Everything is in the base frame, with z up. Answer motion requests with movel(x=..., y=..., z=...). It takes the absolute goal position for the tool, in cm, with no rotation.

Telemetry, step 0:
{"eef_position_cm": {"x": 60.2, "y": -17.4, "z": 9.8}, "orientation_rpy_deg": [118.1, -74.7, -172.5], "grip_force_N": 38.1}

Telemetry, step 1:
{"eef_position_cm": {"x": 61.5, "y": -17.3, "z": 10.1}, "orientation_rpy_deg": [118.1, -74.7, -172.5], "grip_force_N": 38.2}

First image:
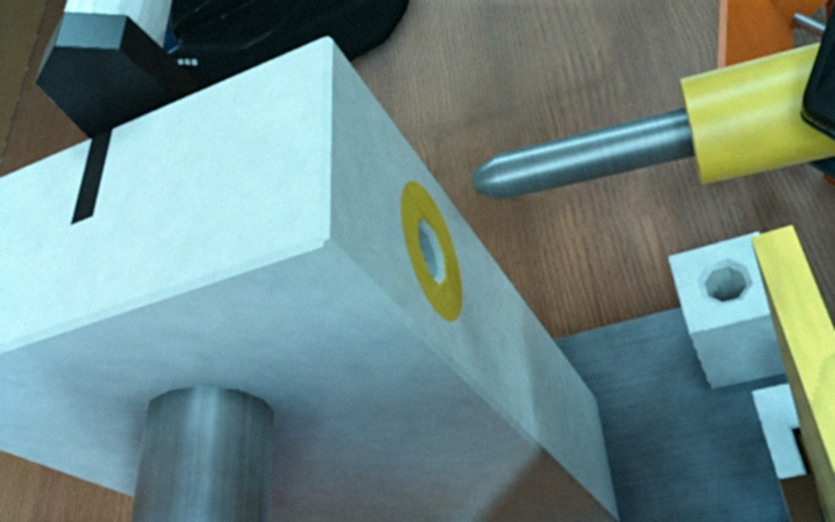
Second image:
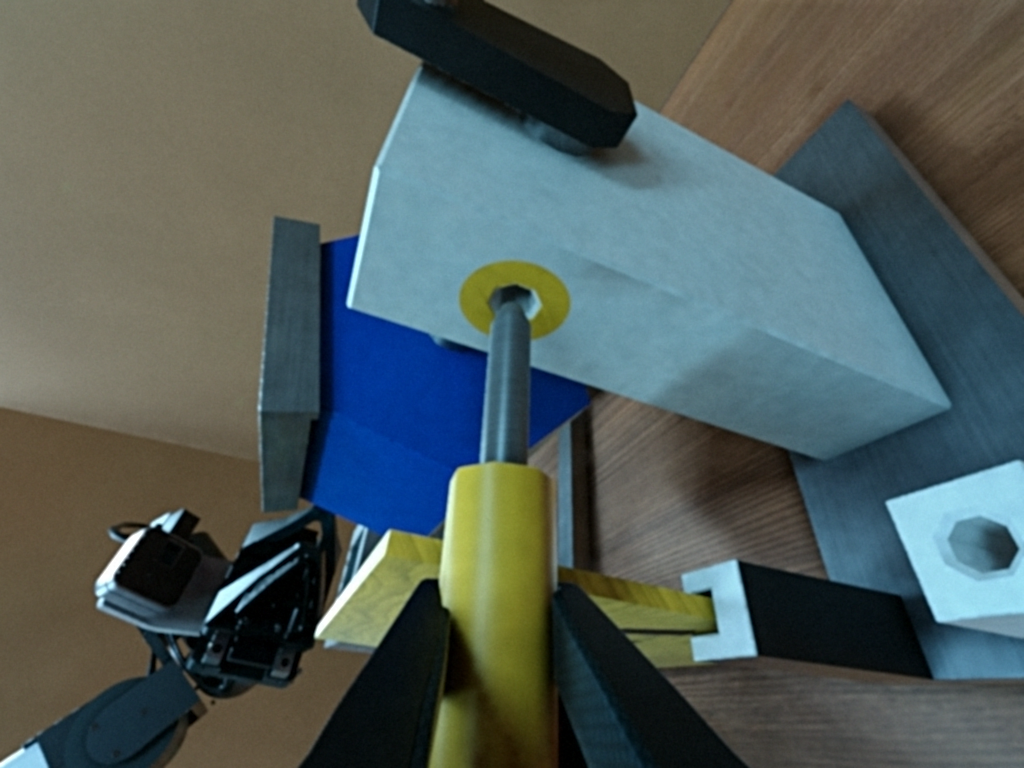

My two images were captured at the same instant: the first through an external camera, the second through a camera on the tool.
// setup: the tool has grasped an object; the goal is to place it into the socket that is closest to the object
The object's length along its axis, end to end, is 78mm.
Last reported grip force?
38.2 N

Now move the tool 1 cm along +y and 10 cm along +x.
movel(x=71.5, y=-16.3, z=10.1)

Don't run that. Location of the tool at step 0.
{"x": 60.2, "y": -17.4, "z": 9.8}
